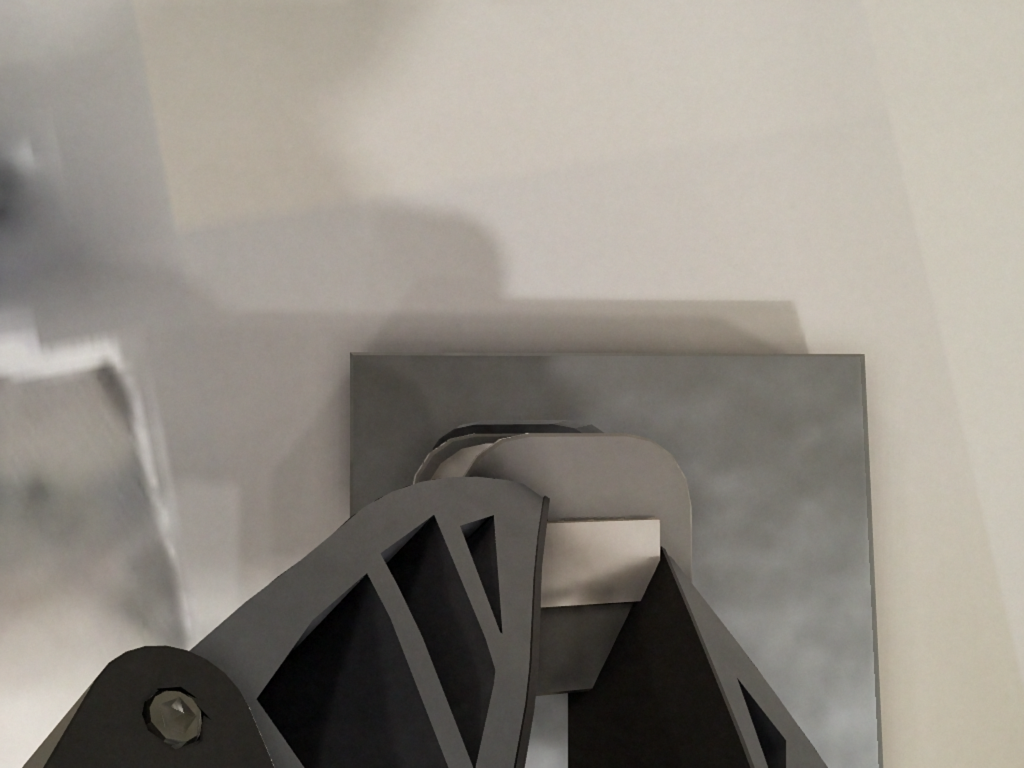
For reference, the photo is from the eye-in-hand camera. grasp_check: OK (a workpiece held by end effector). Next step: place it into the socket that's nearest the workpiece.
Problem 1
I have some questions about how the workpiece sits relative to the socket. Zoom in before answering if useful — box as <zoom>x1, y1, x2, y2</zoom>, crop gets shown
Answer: <zoom>280, 258, 790, 768</zoom>
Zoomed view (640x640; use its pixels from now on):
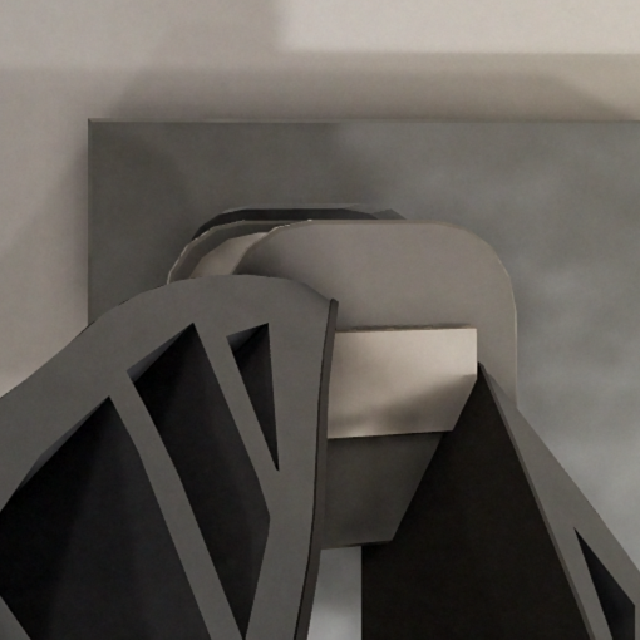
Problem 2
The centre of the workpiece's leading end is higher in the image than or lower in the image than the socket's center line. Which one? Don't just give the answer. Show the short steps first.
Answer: Leading end at (295, 357), socket at (310, 337)
Gap along the axis ≈ 24.6 mm
Pushed straight in, it lands at (265, 344)
Its miss has a component of 6.5 px down in the image
Scale that way ≈ 8.56 px/mm
Offset = 6.5 / 8.56 = 0.8 mm
=> Lower
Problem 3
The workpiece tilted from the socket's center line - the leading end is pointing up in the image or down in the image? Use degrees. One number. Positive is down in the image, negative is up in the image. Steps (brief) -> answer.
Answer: Leading end at (295, 357)
20 mm back along its center line: (376, 381)
If it were straight, that would be at (330, 373)
The difference has a component of 9.1 px down in the image
At about 12.17 px/mm, that's 9.1 / 12.17 = 0.7 mm
Its back end leans asin(0.7 / 20) = 2° that way, so its leading end points up in the image
=> -2
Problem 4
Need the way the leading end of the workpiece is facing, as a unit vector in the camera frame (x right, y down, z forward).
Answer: [-0.33, 0.05, 0.94]
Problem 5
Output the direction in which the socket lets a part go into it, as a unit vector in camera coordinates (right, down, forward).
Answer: [-0.14, 0.09, 0.99]
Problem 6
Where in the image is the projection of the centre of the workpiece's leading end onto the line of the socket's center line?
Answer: (349, 349)
